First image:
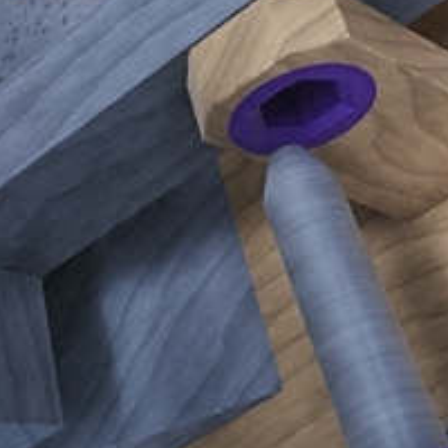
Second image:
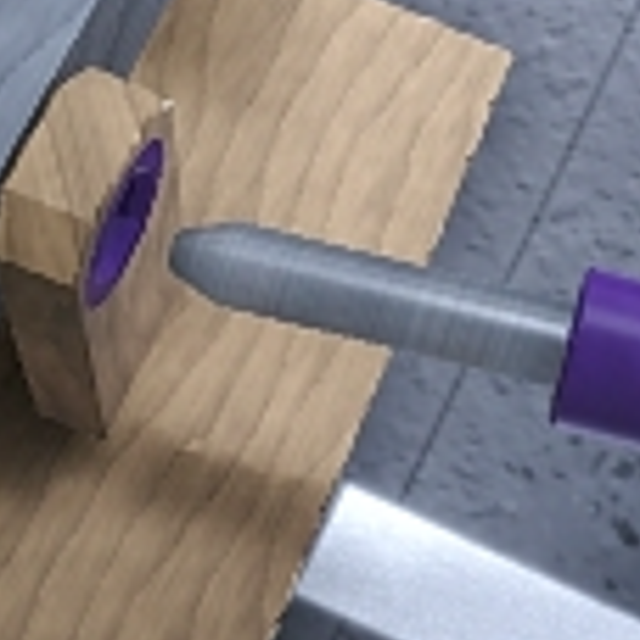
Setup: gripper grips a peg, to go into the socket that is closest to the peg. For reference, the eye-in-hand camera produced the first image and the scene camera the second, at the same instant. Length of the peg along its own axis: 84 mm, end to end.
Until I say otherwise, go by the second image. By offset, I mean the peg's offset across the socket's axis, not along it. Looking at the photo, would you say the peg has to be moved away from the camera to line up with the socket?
Yes
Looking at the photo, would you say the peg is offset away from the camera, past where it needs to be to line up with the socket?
No
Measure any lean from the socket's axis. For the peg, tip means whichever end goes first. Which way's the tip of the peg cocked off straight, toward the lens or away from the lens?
Away
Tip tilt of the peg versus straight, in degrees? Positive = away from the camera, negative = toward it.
+4°
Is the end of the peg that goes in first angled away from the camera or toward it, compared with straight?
away
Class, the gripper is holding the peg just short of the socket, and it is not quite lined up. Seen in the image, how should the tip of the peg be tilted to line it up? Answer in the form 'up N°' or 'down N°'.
up 8°
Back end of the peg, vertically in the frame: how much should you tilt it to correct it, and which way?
8°, down
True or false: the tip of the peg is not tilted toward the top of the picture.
True
